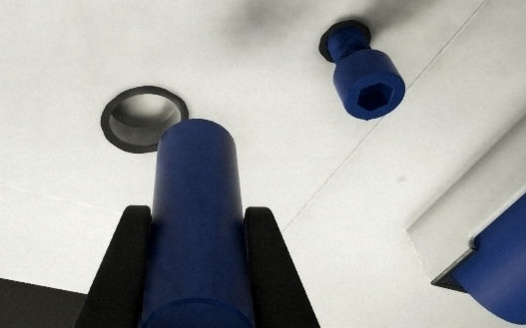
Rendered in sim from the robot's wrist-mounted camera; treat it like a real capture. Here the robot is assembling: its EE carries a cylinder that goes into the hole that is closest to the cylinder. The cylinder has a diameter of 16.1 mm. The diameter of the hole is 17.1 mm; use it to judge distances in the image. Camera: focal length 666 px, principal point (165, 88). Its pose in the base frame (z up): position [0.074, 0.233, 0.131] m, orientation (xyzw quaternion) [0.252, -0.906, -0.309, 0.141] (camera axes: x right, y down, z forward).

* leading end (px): (196, 151)
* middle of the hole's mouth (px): (145, 121)
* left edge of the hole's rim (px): (109, 127)
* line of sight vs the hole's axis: 42°
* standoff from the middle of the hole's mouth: 21 mm
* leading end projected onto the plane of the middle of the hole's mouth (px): (184, 88)
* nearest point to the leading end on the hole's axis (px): (152, 186)

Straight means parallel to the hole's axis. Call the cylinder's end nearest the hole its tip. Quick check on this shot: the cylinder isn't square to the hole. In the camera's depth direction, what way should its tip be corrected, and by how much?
Toward the camera, 13°

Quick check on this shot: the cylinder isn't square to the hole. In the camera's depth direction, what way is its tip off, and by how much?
Away from the camera, 13°

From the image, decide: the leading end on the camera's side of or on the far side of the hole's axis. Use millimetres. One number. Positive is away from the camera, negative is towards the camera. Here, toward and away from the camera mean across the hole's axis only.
-8

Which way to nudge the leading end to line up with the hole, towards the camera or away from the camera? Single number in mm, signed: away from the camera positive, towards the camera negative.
+8

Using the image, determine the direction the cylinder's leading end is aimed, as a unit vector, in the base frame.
[-0.23, 0.10, -0.97]

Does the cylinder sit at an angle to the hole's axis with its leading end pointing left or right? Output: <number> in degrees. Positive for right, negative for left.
+6

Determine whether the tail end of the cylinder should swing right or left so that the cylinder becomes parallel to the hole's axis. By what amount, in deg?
right, 6°

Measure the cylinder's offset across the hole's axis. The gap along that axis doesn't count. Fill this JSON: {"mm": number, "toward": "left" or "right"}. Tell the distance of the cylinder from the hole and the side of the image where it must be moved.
{"mm": 10, "toward": "left"}

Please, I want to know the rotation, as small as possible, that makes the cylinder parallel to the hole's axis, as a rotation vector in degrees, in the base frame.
[-6, -13, 0]

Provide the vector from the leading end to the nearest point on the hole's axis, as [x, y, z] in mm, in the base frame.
[2.4, 13.0, 0.0]

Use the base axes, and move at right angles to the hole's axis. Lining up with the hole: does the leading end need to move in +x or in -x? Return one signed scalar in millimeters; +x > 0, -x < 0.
+2

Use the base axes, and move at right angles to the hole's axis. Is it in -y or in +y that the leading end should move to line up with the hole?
+y
